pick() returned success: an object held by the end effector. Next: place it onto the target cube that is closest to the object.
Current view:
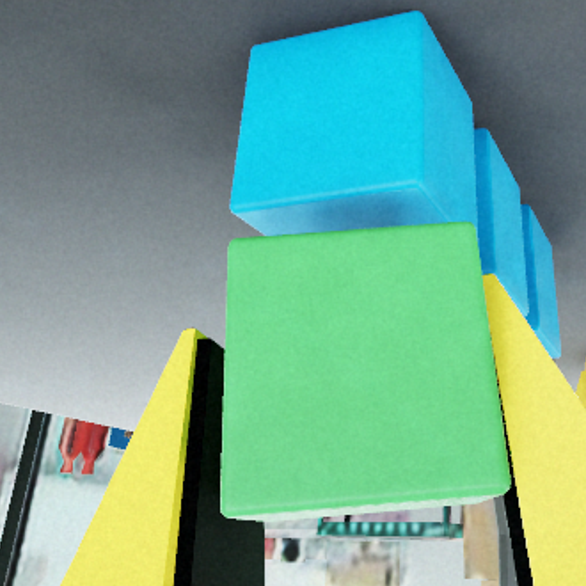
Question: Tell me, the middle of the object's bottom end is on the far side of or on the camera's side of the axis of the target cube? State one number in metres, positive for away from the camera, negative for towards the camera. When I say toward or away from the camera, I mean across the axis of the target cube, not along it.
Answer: -0.0103
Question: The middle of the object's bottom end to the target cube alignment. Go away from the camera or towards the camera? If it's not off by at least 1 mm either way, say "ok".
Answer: Away
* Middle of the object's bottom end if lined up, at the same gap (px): [358, 287]
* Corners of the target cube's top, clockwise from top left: [224, 211], [422, 184], [481, 256], [315, 274]
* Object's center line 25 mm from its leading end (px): [368, 465]
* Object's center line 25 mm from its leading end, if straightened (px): [348, 465]
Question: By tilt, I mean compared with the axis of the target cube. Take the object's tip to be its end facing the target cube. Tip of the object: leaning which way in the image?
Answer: Left
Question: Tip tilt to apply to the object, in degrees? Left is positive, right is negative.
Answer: -5°
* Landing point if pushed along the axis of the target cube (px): [359, 210]
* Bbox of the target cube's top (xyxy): [224, 184, 481, 274]
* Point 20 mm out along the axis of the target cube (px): [355, 370]
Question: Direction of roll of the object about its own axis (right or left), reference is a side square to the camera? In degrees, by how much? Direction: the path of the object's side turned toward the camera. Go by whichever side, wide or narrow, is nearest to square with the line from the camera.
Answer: Left, 1°
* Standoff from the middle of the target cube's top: 0.0081 m
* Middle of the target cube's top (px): [360, 235]
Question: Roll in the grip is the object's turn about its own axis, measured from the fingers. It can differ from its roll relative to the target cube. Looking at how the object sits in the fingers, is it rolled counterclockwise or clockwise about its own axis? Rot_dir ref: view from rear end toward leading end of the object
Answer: Clockwise
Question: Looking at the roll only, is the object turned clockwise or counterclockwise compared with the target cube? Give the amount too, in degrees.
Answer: Clockwise, 20°
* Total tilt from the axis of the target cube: 5°
